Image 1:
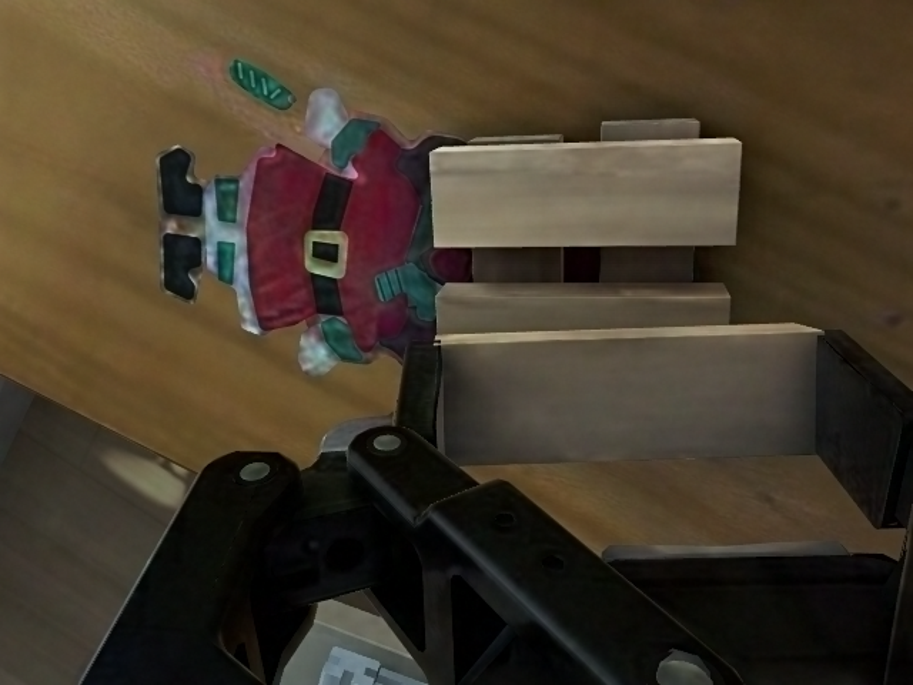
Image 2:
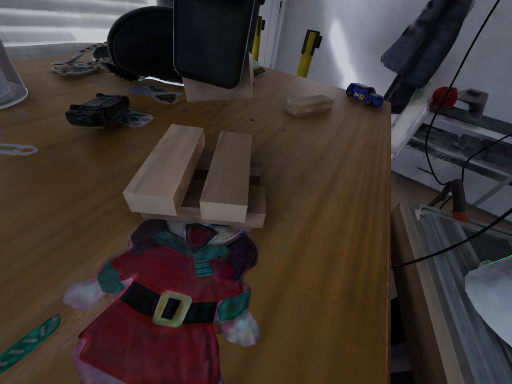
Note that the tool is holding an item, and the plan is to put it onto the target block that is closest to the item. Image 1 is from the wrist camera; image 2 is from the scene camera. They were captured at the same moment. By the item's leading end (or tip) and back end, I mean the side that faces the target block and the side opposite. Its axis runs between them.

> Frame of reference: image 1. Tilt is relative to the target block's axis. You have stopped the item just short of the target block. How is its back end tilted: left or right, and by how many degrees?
Right, 10°

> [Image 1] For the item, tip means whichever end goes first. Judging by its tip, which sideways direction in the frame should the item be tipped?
Right

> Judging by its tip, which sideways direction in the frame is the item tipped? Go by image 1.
Left

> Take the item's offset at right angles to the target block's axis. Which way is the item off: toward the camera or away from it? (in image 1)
Toward the camera, 4.0 mm.

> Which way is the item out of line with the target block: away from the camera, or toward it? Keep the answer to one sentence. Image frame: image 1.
It is out of line toward the camera.

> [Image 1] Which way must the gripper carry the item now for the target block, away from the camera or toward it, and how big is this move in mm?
Away from the camera, 4.0 mm.

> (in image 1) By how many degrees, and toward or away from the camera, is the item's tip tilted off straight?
11 degrees, away from the camera.

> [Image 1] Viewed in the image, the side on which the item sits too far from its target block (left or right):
Right

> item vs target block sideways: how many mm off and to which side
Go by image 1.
9.2 mm, right

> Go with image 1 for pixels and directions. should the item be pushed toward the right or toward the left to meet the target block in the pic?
toward the left
